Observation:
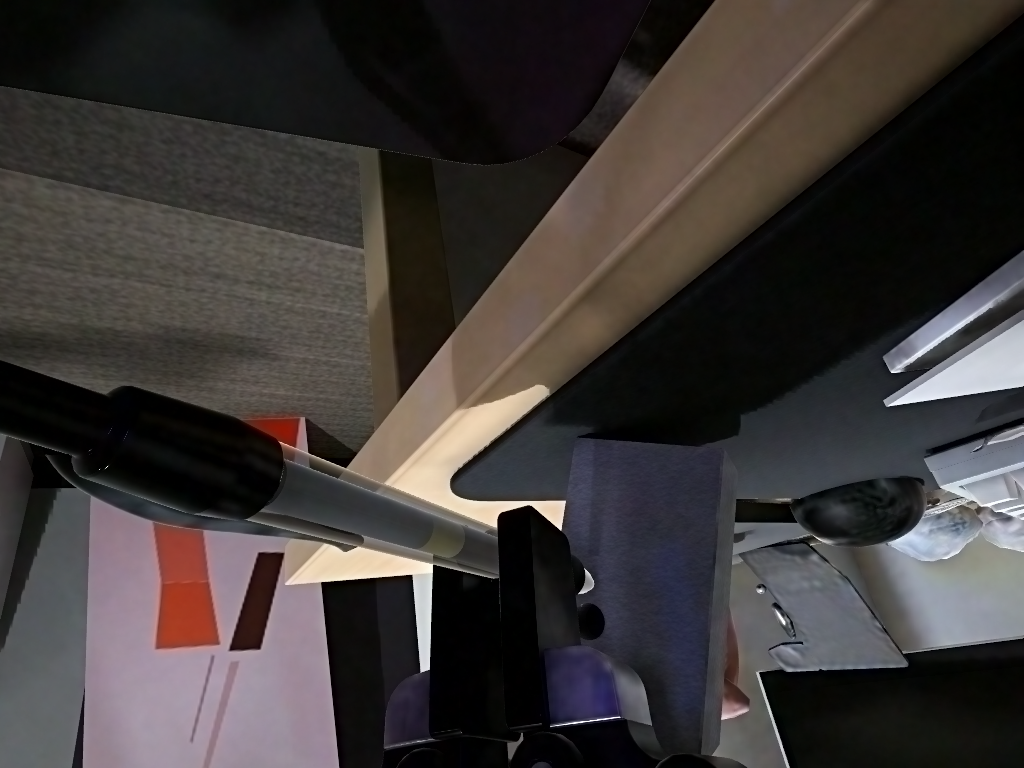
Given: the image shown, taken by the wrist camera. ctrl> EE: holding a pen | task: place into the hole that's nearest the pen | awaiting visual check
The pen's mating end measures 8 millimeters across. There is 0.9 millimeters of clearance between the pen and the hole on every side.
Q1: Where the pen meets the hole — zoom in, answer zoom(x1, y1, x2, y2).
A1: zoom(500, 510, 670, 680)
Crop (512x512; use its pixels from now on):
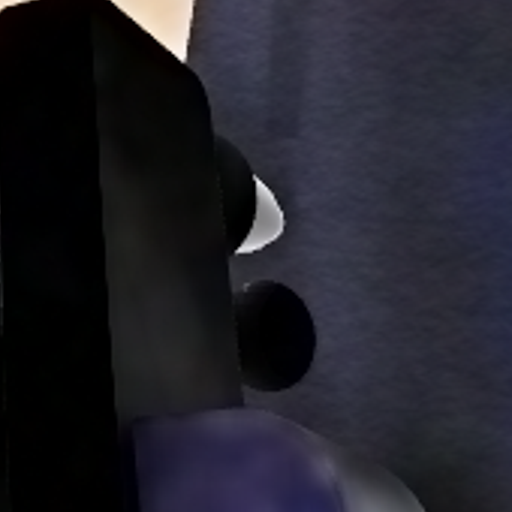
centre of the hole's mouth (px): (266, 335)
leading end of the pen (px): (265, 221)
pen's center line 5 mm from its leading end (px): (247, 215)
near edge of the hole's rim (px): (315, 336)
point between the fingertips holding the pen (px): (4, 74)
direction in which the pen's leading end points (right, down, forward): [0.45, 0.40, 0.80]
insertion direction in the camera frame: [0.46, 0.33, 0.83]
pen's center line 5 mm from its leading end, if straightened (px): (247, 219)
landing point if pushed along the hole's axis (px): (272, 222)
